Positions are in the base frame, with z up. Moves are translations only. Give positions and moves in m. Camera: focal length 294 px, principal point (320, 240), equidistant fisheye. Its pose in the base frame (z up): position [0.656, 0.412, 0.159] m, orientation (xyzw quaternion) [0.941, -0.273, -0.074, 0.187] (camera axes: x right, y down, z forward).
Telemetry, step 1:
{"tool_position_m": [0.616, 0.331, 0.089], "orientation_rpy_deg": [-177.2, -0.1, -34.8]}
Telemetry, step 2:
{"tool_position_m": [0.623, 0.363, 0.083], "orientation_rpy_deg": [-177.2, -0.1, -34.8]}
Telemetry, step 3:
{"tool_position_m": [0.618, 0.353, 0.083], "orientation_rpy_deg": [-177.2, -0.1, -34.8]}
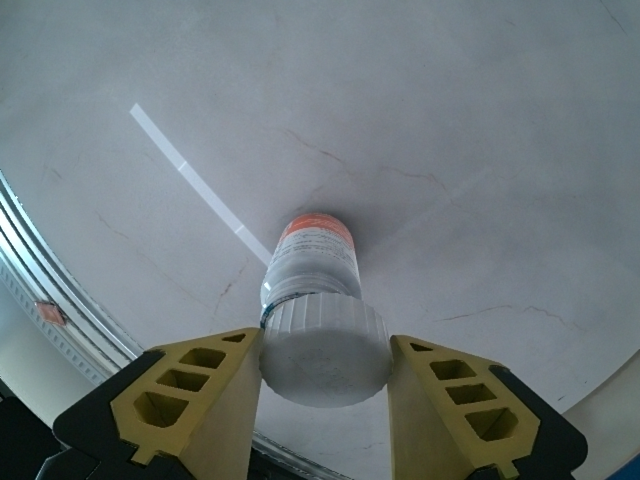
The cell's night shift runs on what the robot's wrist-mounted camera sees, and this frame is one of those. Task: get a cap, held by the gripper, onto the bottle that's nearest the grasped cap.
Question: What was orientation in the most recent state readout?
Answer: [-177.2, -0.1, -34.8]
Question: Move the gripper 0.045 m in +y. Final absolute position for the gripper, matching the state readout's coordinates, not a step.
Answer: [0.618, 0.398, 0.083]
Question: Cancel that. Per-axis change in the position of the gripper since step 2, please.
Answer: [-0.005, -0.010, 0.000]
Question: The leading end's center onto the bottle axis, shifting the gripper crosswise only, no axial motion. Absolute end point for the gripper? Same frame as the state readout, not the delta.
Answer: [0.611, 0.355, 0.083]
